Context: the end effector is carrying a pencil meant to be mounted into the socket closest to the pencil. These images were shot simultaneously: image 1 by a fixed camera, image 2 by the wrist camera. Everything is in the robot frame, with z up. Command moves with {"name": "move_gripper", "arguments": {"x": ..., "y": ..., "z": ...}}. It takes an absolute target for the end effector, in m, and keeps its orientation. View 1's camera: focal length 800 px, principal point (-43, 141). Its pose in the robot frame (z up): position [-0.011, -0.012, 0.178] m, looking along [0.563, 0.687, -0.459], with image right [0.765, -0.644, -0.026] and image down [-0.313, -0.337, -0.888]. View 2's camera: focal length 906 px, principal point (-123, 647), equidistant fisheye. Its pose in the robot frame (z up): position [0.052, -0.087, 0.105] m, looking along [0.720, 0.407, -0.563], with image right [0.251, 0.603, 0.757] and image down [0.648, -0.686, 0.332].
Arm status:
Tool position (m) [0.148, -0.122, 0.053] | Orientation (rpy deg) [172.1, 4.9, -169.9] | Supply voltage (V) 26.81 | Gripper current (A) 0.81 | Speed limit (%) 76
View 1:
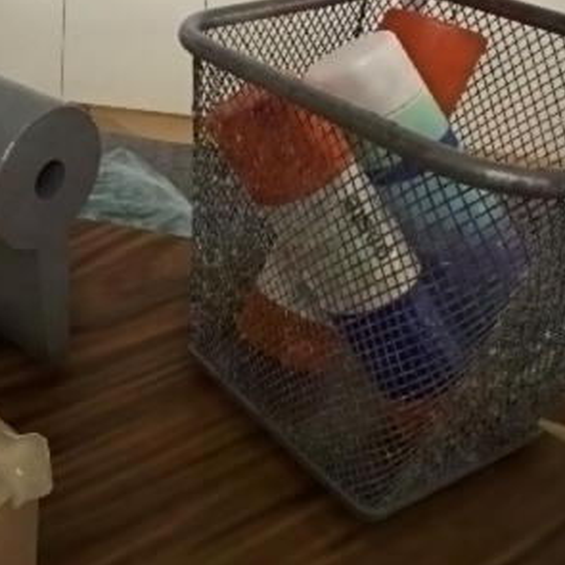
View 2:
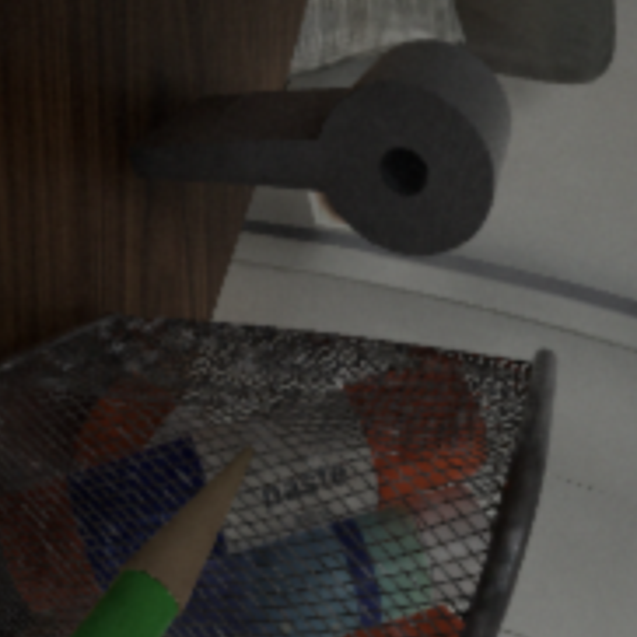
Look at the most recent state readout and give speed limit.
76%

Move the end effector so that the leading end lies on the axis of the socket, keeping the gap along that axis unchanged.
{"name": "move_gripper", "arguments": {"x": 0.149, "y": -0.122, "z": 0.050}}
